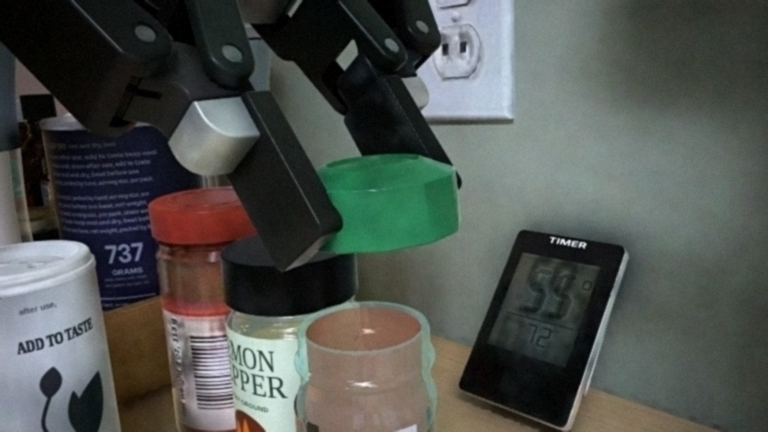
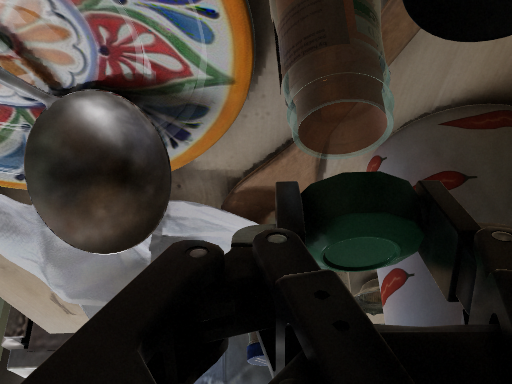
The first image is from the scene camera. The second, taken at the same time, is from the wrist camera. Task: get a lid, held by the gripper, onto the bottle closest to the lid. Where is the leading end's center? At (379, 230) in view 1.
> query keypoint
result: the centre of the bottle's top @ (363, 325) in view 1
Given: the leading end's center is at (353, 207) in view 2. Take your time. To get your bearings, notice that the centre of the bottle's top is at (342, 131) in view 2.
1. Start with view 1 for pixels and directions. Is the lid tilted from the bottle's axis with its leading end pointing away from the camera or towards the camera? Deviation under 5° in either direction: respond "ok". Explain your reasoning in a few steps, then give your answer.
If it were straight, the lid would be seen about 75° from end-on
It's seen about 76° from end-on
Its rear end leans 76 - 75 = 1° away from the camera, so its leading end points towards the camera
Answer: ok
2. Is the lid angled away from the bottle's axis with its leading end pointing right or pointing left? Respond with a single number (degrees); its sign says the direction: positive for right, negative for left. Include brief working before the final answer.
Leading end at (379, 230)
10 mm back along its center line: (375, 191)
If it were straight, that would be at (377, 191)
The difference has a component of 2.2 px left
At about 4.06 px/mm, that's 2.2 / 4.06 = 0.5 mm
Its rear end leans asin(0.5 / 10) = 3° that way, so its leading end points right
Answer: 3
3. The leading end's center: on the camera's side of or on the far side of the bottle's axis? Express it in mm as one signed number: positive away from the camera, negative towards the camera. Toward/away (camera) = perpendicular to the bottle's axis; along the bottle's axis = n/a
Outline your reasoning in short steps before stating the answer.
View 1: leading end at (379, 230), bottle at (363, 325)
View 2: leading end at (353, 207), bottle at (342, 131)
Let g be the gap along the axis, d the offset away from view 1's camera, and s the offset to the right in view 1
s ≈ 5.1 mm
In view 1 it looks 23.0 mm out along the axis: 0.92 g + 0.4 d - 0.01 s = 23.0
In view 2 it looks 0.1 mm across the axis (right is positive): 0.85 d + 0.53 s = 0.1
Solving: g = 26.4 mm, d = -3.1 mm
Answer: -3.1
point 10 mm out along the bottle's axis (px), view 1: (361, 289)
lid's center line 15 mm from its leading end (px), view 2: (359, 248)
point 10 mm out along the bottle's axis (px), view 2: (346, 155)
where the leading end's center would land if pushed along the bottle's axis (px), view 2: (344, 141)
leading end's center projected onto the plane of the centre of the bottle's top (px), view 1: (383, 328)
